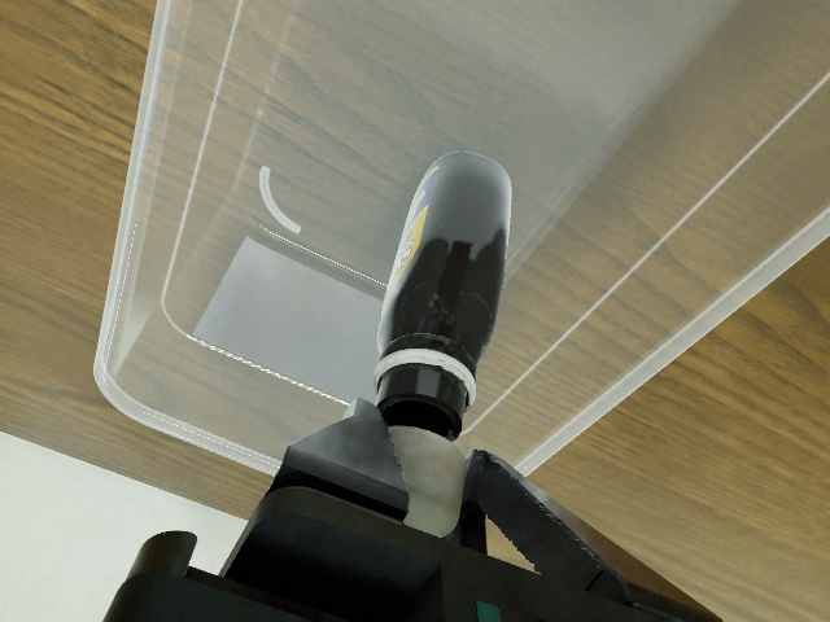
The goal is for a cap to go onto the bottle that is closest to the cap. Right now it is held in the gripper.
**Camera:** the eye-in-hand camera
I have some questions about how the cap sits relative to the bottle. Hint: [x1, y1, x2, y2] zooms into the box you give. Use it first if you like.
[320, 330, 510, 520]
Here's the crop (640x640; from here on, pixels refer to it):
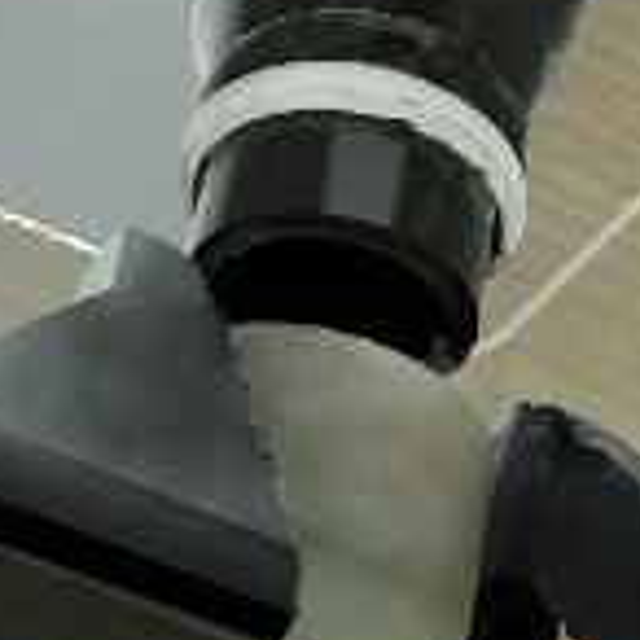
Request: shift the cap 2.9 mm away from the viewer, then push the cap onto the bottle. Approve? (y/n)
No. That move goes the wrong way. Shift the cap 2.9 mm toward the viewer. Then guide it straight on.
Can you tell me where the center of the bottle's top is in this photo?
[327, 315]
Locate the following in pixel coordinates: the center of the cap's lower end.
[306, 437]
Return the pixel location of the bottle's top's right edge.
[479, 344]
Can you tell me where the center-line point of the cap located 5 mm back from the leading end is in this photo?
[295, 493]
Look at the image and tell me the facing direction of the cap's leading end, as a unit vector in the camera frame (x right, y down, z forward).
[0.16, -0.68, 0.72]
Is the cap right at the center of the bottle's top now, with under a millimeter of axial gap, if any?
no
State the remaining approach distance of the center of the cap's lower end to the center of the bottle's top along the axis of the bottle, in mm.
9.6 mm
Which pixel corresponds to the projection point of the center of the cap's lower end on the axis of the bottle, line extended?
[309, 416]
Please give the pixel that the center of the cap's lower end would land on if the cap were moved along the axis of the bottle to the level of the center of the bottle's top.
[325, 337]
